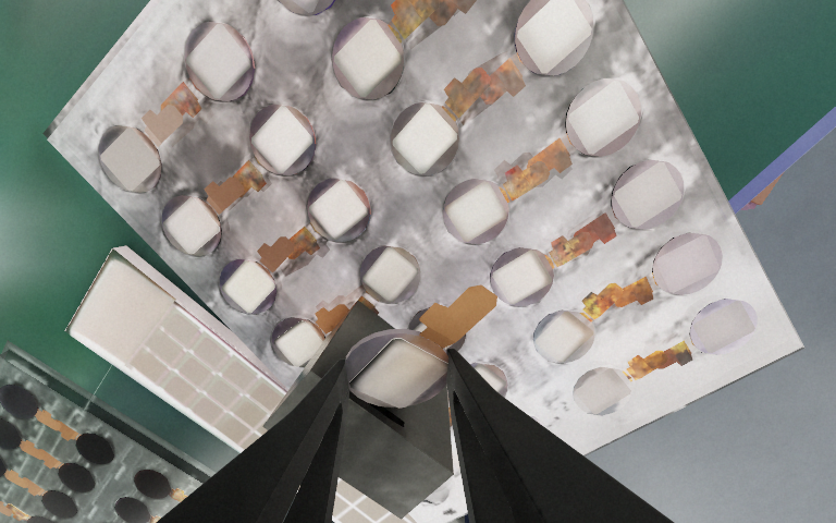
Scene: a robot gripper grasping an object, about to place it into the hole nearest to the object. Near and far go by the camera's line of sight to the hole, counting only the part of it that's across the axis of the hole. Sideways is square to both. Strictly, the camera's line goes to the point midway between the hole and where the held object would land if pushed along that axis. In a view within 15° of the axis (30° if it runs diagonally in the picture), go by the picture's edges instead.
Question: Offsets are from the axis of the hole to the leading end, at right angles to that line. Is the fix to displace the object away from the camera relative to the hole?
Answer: Yes
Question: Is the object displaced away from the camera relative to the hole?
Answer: No
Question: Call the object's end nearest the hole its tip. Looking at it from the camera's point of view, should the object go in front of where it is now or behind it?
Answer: behind
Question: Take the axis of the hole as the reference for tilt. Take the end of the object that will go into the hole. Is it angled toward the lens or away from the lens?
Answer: Away from the lens
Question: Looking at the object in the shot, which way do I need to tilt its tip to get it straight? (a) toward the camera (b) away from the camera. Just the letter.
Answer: a
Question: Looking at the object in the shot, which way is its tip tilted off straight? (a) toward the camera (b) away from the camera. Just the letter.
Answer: b
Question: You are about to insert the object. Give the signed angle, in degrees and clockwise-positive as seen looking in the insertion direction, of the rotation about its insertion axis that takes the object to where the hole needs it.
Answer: +14°
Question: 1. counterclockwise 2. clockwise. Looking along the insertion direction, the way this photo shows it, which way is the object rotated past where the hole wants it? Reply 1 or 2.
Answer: 1
